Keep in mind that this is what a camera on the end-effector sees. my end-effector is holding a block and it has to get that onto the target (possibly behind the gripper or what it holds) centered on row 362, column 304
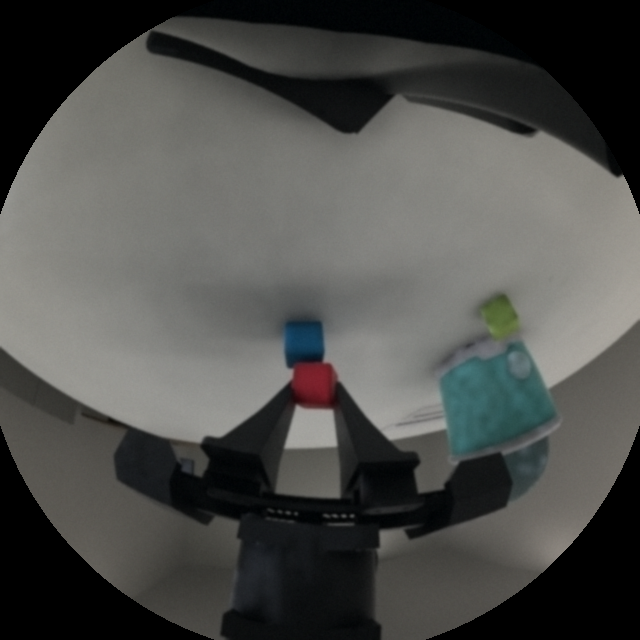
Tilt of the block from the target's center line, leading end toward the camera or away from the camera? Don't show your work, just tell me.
Toward
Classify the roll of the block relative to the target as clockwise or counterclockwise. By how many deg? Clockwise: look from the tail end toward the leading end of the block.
Counterclockwise, 18 degrees
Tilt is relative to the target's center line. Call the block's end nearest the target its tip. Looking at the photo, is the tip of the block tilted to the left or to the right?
To the right.
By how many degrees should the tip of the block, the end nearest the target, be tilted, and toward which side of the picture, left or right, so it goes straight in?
7° to the left
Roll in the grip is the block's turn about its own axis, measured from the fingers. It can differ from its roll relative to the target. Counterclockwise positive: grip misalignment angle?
+15°
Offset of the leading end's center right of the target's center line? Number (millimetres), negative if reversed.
+8
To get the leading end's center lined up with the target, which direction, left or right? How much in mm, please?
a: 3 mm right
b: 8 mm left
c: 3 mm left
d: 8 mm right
b
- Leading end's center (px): (317, 368)
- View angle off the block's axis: 72 degrees
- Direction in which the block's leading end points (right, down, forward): [0.07, -0.86, 0.50]
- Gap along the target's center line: 5 mm
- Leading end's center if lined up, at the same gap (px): (304, 368)
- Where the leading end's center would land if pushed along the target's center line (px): (316, 362)
